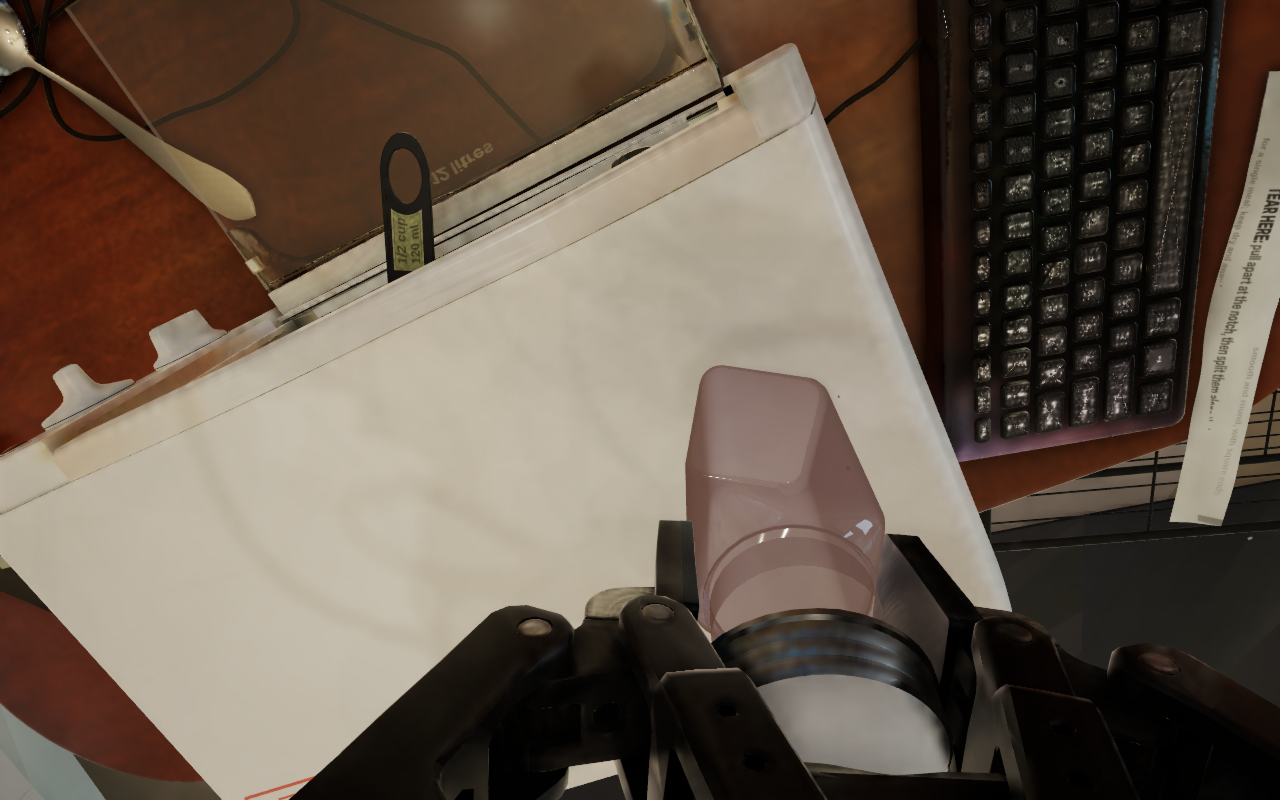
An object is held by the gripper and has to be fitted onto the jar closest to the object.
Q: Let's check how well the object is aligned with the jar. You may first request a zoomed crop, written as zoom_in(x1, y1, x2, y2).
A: zoom_in(530, 320, 1010, 800)
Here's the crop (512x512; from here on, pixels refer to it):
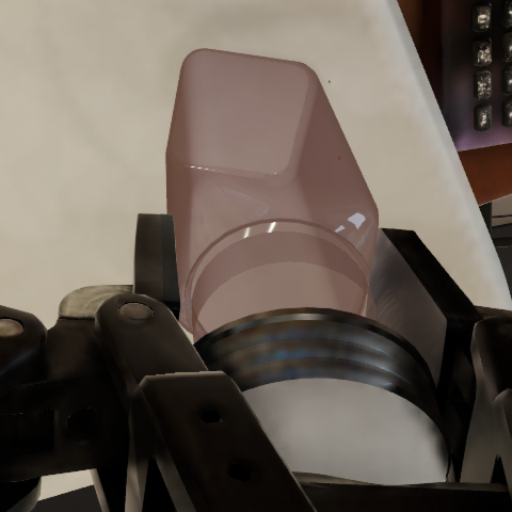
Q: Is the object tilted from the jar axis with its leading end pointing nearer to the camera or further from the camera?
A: Nearer
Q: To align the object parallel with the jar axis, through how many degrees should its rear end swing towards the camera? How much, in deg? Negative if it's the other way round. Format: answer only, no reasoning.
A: 8
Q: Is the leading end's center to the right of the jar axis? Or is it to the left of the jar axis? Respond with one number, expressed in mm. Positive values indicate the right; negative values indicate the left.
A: -0.3
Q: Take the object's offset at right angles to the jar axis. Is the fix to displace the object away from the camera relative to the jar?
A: Yes
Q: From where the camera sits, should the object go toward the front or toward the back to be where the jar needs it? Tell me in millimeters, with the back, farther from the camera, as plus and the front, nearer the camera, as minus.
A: +10.2 mm
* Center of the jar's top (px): x=287, y=341
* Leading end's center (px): x=295, y=404
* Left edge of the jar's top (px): x=194, y=350
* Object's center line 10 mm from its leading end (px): x=303, y=458
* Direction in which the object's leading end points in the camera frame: [0.06, -0.51, 0.86]
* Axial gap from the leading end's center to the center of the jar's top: 27.8 mm
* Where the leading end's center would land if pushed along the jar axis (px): x=279, y=299
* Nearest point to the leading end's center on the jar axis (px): x=305, y=451
